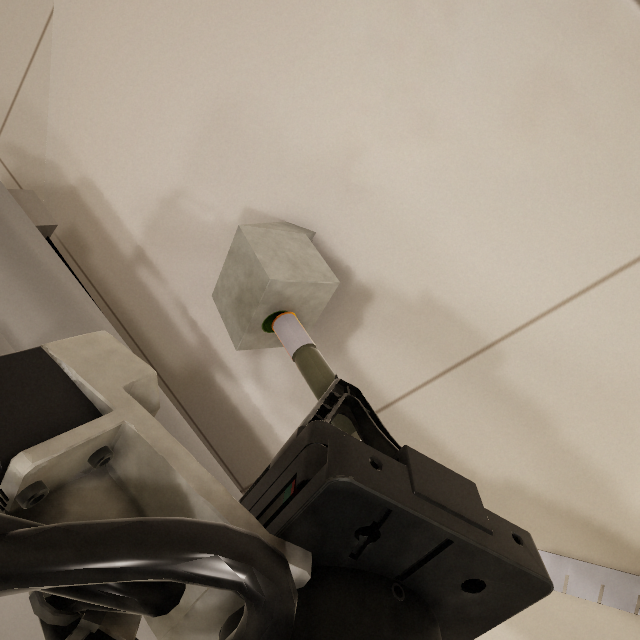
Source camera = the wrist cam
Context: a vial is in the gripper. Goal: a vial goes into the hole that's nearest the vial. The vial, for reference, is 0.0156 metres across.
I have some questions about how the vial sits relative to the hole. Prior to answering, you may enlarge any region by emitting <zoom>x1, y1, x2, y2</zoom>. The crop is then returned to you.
<zoom>230, 280, 350, 400</zoom>
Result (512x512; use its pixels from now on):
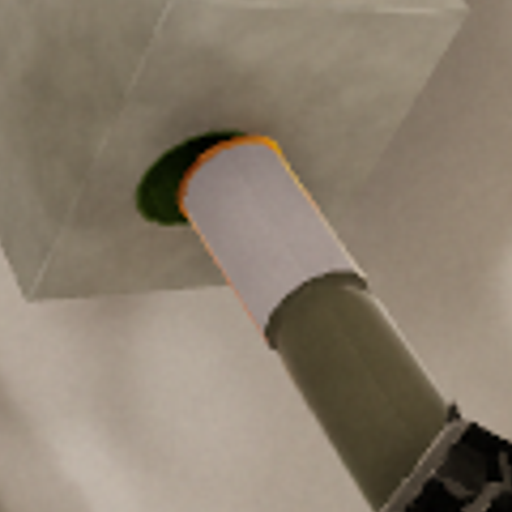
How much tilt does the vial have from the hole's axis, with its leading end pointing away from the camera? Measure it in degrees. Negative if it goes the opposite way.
4.0
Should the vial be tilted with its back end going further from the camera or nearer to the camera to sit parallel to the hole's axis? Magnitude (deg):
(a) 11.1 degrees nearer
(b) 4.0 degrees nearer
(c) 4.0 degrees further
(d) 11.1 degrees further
c
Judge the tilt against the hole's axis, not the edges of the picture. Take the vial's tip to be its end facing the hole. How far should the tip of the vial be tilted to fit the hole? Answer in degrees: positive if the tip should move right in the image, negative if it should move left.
+3.0°
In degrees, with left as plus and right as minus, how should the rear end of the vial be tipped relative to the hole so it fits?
+3.0°
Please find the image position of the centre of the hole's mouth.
[199, 178]
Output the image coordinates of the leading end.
[230, 179]
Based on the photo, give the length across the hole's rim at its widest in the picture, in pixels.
129 px
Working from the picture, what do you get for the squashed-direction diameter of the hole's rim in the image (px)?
73 px
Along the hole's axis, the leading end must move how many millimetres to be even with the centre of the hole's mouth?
1.7 mm
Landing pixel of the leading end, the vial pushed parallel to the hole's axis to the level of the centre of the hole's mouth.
[225, 171]
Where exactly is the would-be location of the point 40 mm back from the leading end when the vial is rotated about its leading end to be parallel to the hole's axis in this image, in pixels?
[361, 413]
